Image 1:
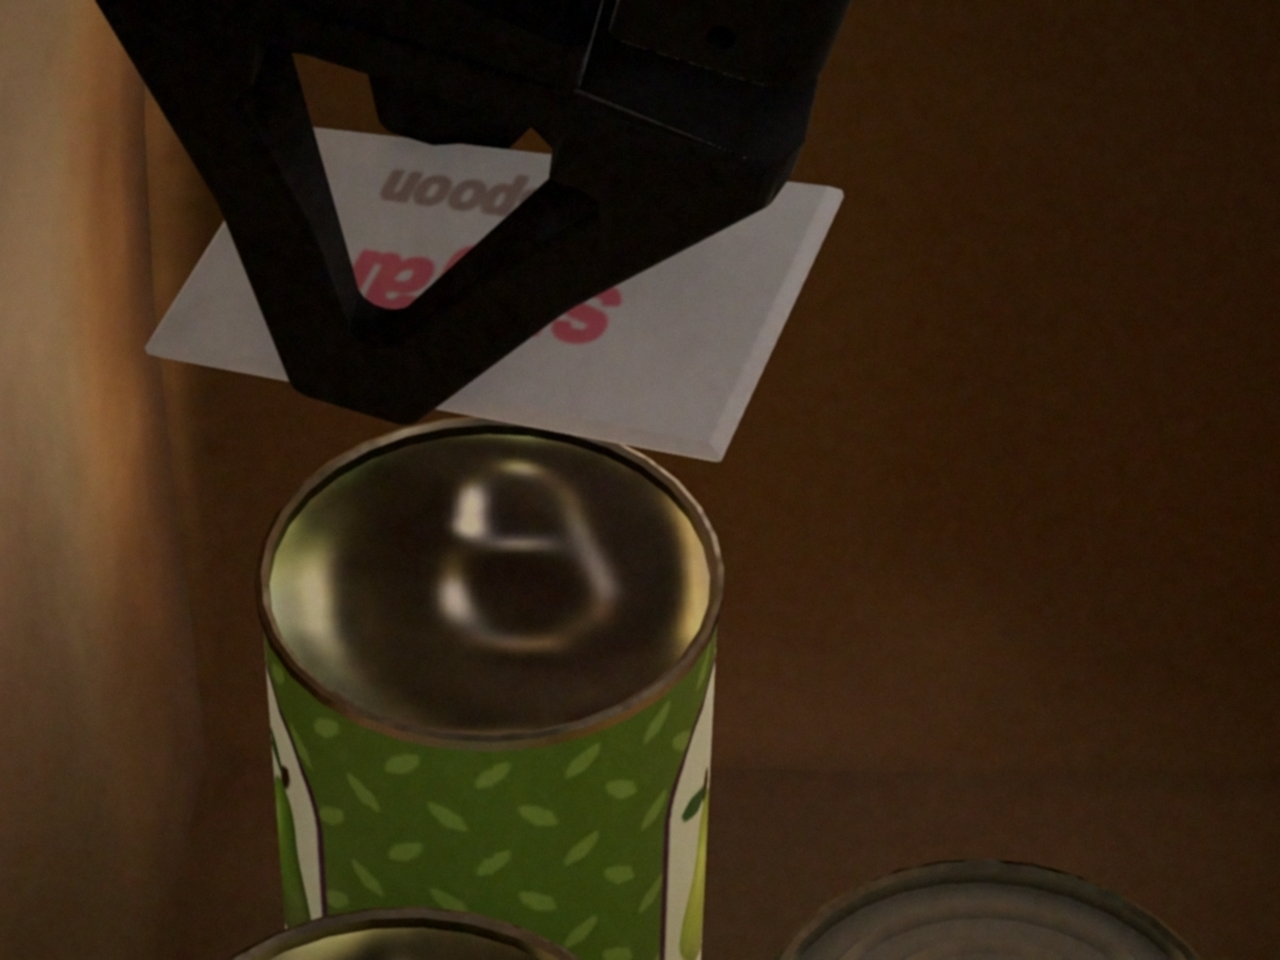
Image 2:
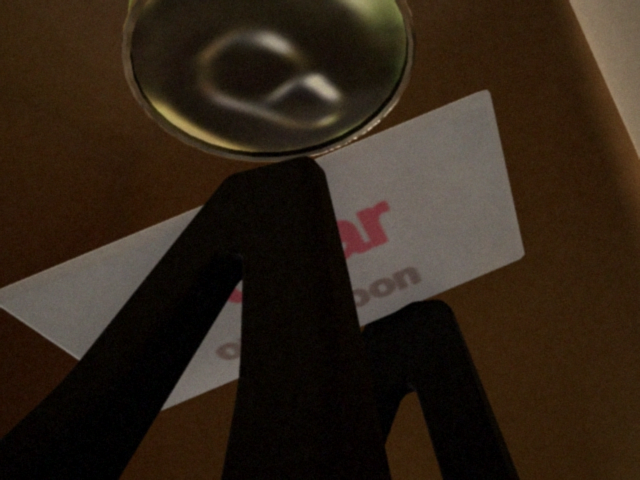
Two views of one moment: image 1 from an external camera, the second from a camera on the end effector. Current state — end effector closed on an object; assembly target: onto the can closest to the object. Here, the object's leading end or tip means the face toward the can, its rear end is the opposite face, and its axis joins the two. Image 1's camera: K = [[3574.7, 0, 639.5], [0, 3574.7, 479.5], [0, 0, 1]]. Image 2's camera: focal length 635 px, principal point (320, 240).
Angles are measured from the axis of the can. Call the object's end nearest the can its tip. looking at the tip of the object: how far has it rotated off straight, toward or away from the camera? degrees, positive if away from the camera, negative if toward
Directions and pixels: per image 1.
+2.4°
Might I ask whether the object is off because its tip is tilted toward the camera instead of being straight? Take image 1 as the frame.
No
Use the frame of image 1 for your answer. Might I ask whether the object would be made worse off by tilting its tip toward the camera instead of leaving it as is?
No
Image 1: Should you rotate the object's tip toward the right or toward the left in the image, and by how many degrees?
Toward the left, 14.6°
